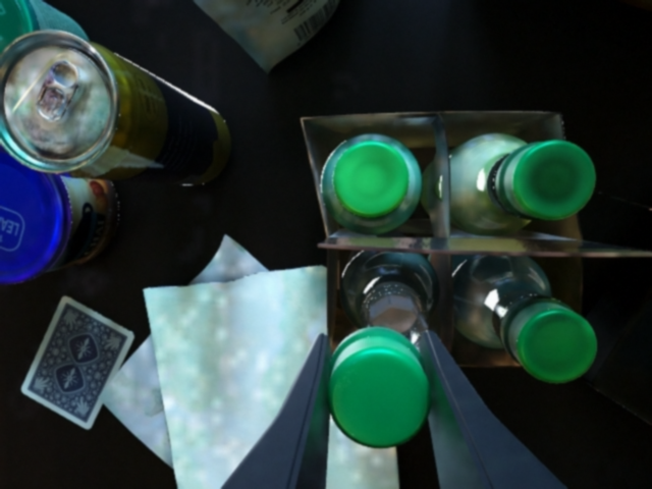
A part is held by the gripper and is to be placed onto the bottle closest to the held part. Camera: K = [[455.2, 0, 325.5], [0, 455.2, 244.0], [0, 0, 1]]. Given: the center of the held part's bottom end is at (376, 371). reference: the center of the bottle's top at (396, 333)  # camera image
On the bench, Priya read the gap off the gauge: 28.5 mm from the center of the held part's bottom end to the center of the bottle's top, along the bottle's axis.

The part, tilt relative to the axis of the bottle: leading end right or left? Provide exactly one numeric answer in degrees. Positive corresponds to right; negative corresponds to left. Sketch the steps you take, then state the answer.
Leading end at (376, 371)
10 mm back along its center line: (377, 384)
If it were straight, that would be at (376, 386)
The difference has a component of 1.1 px right
At about 3.91 px/mm, that's 1.1 / 3.91 = 0.3 mm
Its tail end leans asin(0.3 / 10) = 2° that way, so its leading end points left
=> -2
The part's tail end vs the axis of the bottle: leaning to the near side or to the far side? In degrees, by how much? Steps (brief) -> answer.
If it were straight, the part would be seen about 22° from end-on
It's seen about 19° from end-on
Its tail end leans 22 - 19 = 3° to the near side, so its leading end points to the far side
=> near side, 3°
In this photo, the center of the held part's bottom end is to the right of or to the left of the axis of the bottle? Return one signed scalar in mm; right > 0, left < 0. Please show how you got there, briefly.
Leading end at (376, 371), bottle at (396, 333)
Gap along the axis ≈ 28.5 mm
Pushed straight on, it lands at (375, 339)
Its miss has a component of 21.7 px left
Scale that way ≈ 2.96 px/mm
Offset = 21.7 / 2.96 = 7.3 mm
=> -7.3
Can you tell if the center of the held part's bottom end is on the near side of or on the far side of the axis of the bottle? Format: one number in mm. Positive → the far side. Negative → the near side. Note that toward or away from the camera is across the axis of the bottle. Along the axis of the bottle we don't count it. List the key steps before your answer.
Leading end at (376, 371), bottle at (396, 333)
Gap along the axis ≈ 28.5 mm
Pushed straight on, it lands at (375, 339)
Its miss has a component of 4.6 px to the far side
Scale that way ≈ 2.87 px/mm
Offset = 4.6 / 2.87 = 1.6 mm
=> +1.6
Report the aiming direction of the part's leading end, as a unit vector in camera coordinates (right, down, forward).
[0.08, -0.07, 0.99]
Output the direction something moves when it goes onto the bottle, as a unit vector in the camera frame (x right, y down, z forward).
[0.10, -0.10, 0.99]
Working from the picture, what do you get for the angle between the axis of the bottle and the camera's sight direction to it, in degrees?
17°
